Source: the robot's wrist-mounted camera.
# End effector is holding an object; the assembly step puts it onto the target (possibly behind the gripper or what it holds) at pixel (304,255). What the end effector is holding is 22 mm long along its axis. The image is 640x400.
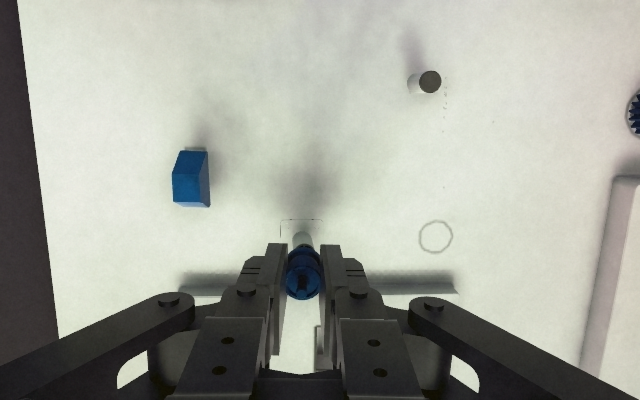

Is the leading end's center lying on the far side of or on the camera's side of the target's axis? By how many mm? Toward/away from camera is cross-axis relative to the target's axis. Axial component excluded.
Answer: Far side, 2.6 mm
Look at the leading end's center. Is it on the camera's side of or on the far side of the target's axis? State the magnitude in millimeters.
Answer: Far side, 2.6 mm
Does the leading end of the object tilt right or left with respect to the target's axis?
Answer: Right
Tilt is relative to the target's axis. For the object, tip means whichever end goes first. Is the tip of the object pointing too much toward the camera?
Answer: Yes
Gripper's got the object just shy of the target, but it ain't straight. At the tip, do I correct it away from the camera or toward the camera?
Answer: Away
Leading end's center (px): (303, 263)
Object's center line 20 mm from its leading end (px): (302, 290)
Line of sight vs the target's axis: 20.8°
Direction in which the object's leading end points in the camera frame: [-0.02, -0.30, 0.95]
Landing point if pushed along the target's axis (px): (303, 262)
